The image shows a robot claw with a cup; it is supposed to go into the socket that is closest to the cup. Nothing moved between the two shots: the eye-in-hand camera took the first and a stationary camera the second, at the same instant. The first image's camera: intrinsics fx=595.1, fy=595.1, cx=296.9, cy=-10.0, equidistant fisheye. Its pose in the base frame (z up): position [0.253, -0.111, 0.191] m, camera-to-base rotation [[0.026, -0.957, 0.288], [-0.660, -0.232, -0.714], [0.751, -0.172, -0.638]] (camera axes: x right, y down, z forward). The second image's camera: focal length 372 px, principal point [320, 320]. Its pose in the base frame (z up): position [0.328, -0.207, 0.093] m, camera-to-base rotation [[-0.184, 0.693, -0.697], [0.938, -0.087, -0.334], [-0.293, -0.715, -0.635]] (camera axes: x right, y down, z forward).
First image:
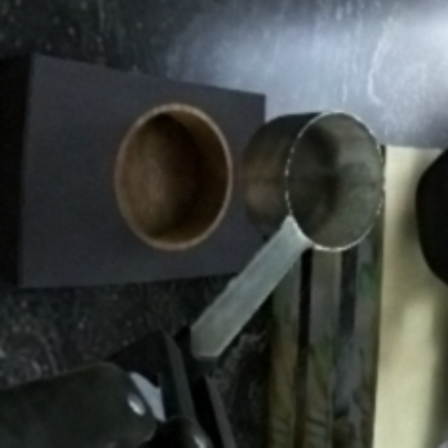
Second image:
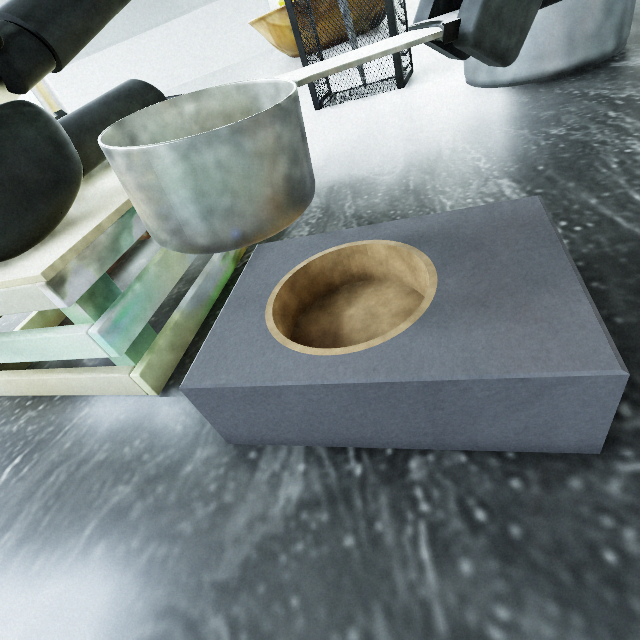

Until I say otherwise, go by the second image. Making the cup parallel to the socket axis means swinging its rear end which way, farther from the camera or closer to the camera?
Farther
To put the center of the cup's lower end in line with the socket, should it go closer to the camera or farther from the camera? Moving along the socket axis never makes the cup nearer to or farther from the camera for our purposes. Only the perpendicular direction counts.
Closer
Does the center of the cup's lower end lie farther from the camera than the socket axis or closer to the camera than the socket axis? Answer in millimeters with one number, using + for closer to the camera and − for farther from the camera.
-7.9
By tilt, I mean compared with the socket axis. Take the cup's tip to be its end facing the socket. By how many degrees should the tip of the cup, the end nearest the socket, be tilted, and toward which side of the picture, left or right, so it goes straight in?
6° to the right
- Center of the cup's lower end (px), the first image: [286, 179]
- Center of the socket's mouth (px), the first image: [178, 177]
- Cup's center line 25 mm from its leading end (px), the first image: [342, 181]
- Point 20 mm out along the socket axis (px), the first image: [217, 181]
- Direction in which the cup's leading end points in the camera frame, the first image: [-0.67, 0.21, 0.72]
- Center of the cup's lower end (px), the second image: [236, 211]
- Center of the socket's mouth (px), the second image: [346, 289]
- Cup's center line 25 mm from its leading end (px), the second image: [196, 102]
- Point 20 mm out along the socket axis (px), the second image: [326, 228]
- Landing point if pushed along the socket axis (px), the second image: [278, 299]
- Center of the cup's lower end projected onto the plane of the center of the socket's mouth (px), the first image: [225, 175]
